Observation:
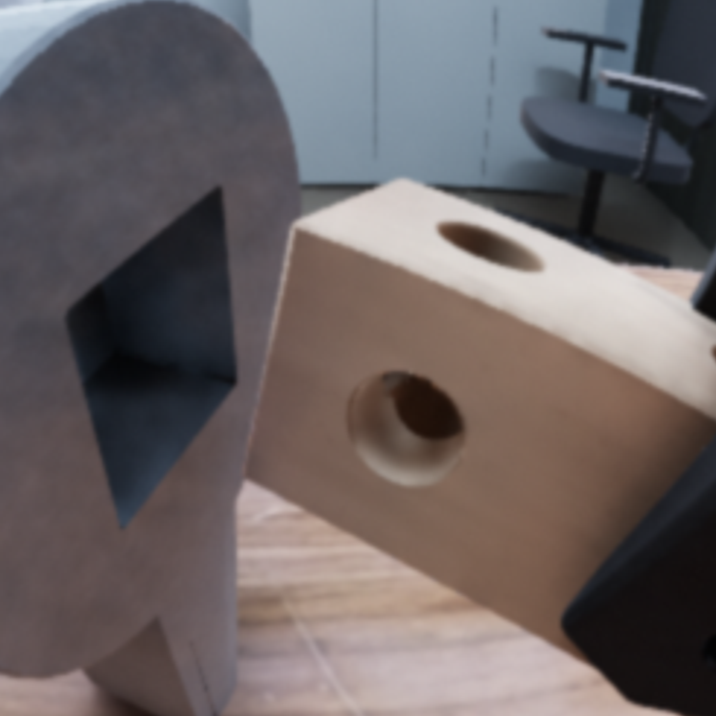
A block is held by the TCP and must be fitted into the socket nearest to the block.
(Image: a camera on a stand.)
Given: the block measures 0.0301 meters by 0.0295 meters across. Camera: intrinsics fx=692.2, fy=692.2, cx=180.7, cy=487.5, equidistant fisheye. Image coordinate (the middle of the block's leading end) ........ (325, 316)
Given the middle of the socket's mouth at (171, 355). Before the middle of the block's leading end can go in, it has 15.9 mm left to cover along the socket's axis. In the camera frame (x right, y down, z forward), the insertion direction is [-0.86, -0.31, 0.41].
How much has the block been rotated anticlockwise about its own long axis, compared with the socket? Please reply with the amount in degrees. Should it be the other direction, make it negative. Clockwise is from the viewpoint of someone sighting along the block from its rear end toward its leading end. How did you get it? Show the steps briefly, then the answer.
Across its leading end, its midline runs from (299, 422) to (354, 192)
Matched to the socket, that would run from (310, 410) to (342, 200)
So it's rolled about 11° clockwise
Answer: -11
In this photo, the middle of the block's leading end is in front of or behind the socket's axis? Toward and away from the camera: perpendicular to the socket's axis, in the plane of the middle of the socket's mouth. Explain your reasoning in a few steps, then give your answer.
Leading end at (325, 316), socket at (171, 355)
Gap along the axis ≈ 15.9 mm
Pushed straight in, it lands at (203, 289)
Its miss has a component of 16.2 px away from the viewer
Scale that way ≈ 3.87 px/mm
Offset = 16.2 / 3.87 = 4.2 mm
Answer: Behind
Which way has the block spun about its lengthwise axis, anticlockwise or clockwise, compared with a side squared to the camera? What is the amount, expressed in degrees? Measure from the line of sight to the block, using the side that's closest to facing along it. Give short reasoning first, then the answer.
Across its leading end, its midline runs from (299, 422) to (354, 192)
Square to the camera, that would run from (276, 435) to (373, 197)
So it's rolled about 27° anticlockwise
Answer: 27 degrees anticlockwise
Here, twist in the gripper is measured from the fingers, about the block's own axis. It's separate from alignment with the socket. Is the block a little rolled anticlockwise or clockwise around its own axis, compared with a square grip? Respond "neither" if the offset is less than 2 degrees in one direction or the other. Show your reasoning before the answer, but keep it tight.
Across its leading end, its midline runs from (299, 422) to (354, 192)
Square in the fingers, that would run from (311, 408) to (341, 201)
So it's rolled about 13° clockwise
Answer: Clockwise
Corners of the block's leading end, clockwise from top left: (290, 218), (399, 175), (346, 377), (238, 479)
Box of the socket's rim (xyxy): [63, 183, 237, 532]
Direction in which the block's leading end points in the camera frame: [-0.81, -0.45, 0.38]
